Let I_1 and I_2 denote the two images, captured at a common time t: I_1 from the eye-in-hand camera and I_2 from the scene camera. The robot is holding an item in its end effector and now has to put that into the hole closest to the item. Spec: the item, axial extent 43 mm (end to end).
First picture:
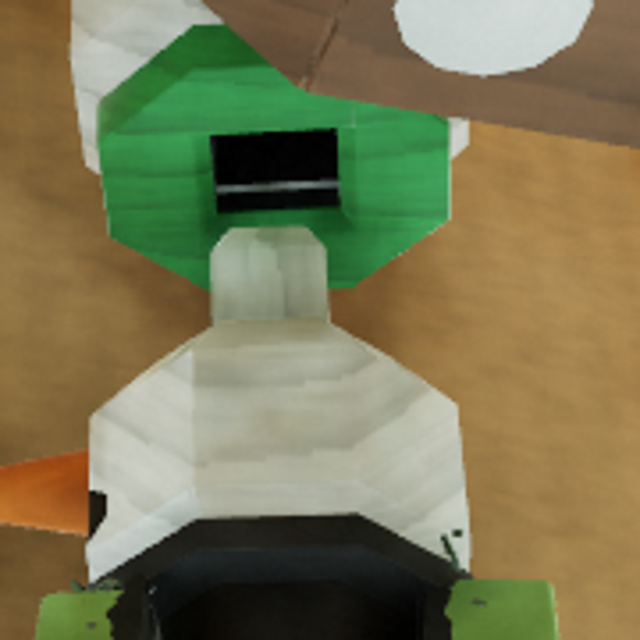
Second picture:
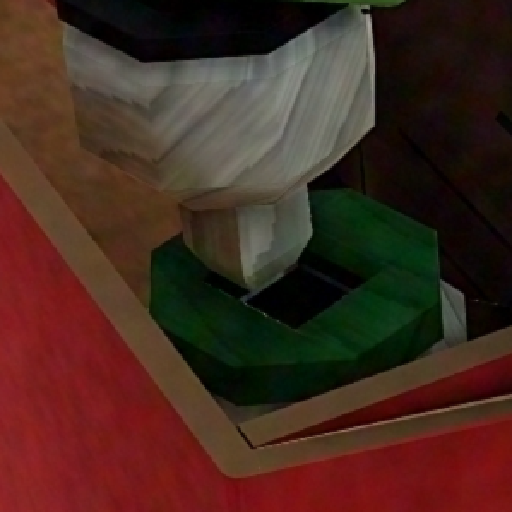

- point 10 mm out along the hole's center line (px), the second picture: (283, 178)
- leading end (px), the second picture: (252, 266)
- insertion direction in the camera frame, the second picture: [0.05, 0.79, 0.61]
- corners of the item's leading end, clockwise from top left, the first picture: (220, 220), (314, 217), (315, 275), (223, 278)
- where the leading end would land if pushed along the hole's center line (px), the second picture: (255, 290)
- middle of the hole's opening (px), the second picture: (293, 273)
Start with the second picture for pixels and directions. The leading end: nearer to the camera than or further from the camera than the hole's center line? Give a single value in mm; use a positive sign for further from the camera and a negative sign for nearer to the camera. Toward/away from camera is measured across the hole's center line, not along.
-1.9
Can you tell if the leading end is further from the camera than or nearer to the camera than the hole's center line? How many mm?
1.9 mm nearer
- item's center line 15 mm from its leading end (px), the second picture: (232, 121)
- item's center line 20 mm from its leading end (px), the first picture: (276, 492)
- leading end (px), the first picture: (268, 248)
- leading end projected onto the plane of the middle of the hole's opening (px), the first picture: (266, 219)
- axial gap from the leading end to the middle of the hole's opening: 2.7 mm
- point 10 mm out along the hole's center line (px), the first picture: (281, 297)
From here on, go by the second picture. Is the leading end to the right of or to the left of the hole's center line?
left
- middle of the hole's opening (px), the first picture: (276, 184)
